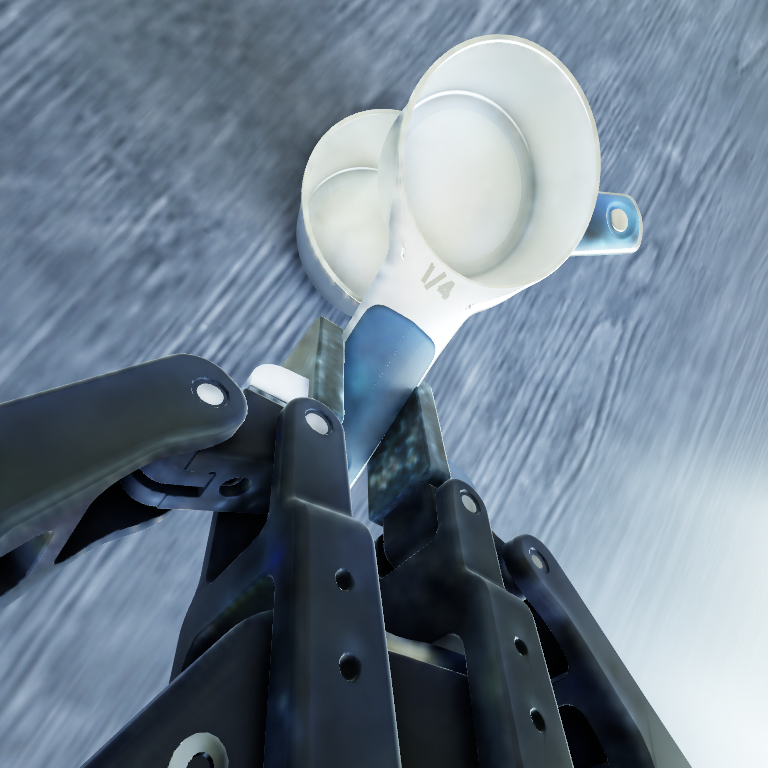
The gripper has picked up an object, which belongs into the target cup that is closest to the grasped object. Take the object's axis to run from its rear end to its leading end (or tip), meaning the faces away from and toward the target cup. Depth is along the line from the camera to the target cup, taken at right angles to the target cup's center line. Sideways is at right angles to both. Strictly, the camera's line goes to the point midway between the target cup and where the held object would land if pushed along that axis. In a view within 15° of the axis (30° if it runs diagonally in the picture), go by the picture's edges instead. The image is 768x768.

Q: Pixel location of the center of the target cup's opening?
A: [407, 214]
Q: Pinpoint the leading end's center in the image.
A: [459, 189]
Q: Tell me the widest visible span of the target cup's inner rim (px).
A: 210 px
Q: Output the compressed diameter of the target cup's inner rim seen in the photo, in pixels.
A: 174 px
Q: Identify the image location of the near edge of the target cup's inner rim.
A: [335, 275]
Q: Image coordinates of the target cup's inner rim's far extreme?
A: [469, 161]
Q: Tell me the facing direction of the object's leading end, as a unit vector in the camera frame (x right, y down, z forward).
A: [-0.34, -0.21, 0.92]
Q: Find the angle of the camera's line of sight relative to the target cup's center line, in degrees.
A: 34°
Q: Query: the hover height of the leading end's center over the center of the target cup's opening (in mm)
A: 8.2 mm
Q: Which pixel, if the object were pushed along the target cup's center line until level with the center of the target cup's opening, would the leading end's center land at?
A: [446, 200]
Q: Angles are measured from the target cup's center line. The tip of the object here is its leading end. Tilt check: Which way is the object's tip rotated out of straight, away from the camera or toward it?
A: The tip is rotated 11° away from the camera.
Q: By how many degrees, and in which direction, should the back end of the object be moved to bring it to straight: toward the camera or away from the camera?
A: 11°, away from the camera
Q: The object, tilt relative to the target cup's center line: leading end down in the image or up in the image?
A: up
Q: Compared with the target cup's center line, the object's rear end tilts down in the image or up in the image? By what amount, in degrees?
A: down, 9°
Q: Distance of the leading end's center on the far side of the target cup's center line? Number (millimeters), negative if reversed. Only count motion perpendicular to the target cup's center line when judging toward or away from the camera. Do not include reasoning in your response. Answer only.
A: 14.9
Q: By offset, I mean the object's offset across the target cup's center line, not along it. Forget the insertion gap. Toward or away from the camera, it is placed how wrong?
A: Too far away from the camera
